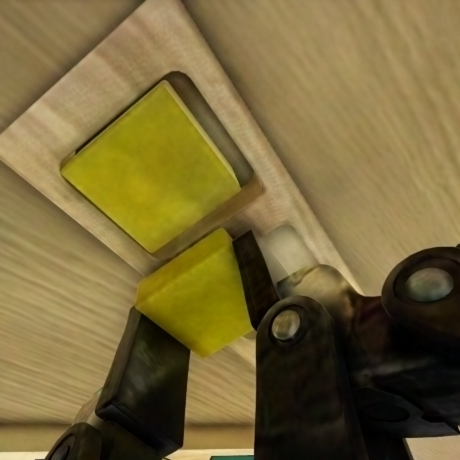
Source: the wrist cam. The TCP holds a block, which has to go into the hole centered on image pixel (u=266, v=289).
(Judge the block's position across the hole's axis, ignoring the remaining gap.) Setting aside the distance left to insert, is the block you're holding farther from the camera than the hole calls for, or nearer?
Nearer

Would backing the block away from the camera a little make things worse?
No

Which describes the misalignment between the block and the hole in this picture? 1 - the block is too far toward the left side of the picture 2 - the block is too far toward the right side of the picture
1
